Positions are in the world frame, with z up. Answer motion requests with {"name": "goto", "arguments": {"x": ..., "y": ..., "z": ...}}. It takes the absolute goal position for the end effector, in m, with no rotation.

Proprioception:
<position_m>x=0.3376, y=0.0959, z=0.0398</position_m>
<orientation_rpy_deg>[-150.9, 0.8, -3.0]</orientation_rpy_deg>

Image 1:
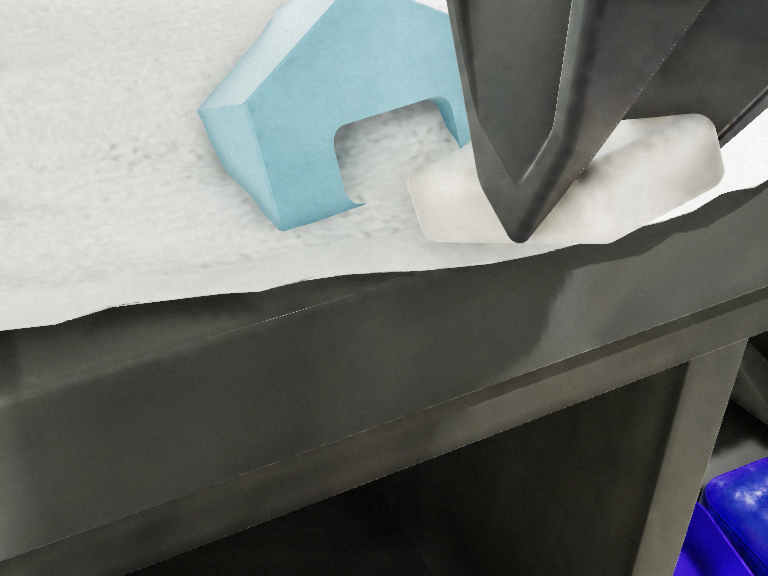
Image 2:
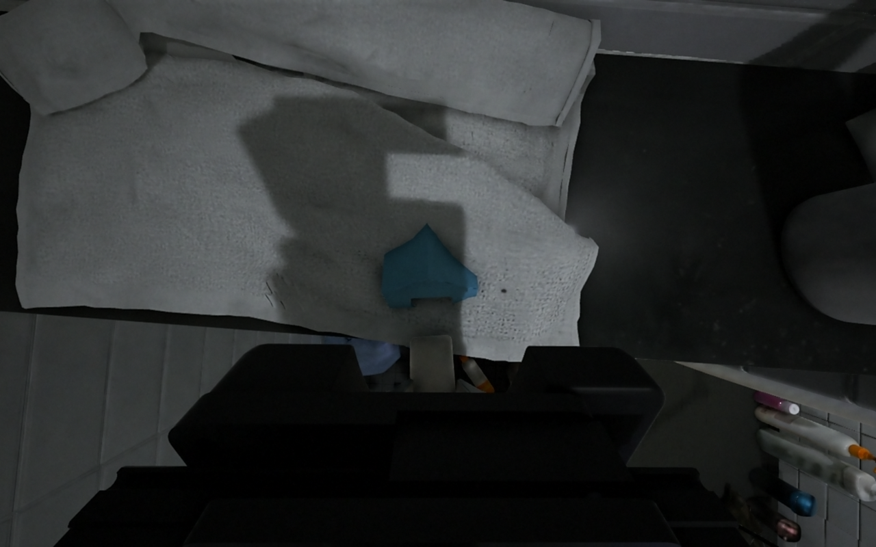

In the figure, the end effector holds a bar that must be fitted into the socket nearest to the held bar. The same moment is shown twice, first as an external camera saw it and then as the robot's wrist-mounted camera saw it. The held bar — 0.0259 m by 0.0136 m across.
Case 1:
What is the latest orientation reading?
[-150.9, 0.8, -3.0]
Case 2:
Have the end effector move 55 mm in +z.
{"name": "goto", "arguments": {"x": 0.3376, "y": 0.0959, "z": 0.0948}}
